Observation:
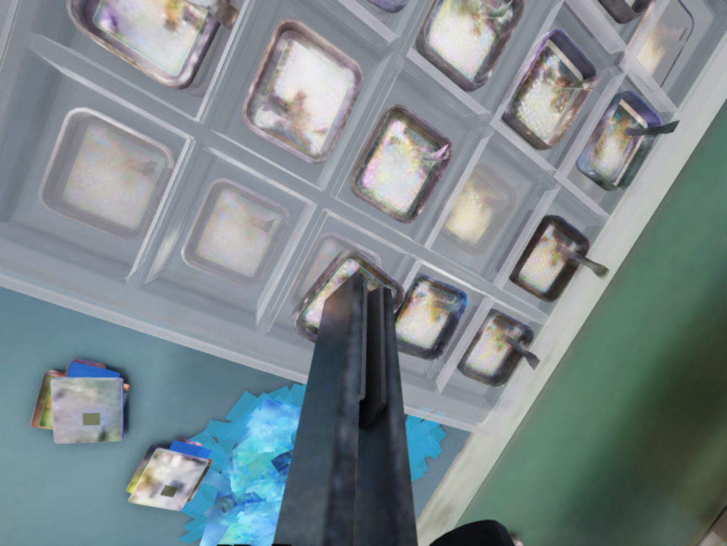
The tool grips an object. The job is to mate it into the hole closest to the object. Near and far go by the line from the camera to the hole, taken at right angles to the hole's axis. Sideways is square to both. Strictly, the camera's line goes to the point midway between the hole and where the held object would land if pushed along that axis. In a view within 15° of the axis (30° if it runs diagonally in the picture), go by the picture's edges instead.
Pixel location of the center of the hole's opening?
(343, 293)
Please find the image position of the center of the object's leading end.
(346, 301)
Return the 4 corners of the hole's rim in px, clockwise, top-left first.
(329, 208), (416, 256), (355, 366), (266, 334)
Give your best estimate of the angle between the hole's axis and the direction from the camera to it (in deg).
22
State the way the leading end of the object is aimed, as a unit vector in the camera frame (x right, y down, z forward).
[-0.30, -0.33, 0.90]
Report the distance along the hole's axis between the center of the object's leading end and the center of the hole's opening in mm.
3.0 mm
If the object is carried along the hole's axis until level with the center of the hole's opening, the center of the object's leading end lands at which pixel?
(345, 299)
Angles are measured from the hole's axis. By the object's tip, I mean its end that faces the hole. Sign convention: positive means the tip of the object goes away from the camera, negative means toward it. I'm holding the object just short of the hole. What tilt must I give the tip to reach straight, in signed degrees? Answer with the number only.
6
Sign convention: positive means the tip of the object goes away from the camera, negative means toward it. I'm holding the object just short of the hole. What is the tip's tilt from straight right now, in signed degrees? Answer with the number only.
-6
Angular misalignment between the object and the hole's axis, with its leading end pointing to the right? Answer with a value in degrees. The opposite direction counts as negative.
0
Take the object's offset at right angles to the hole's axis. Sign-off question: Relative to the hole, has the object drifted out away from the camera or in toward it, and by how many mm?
Out away from the camera, 3.0 mm
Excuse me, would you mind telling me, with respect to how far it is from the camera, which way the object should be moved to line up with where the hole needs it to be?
Nearer the camera
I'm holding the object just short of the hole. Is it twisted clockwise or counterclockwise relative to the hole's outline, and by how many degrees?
Clockwise, 11 degrees.
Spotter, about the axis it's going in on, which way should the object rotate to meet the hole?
Counterclockwise
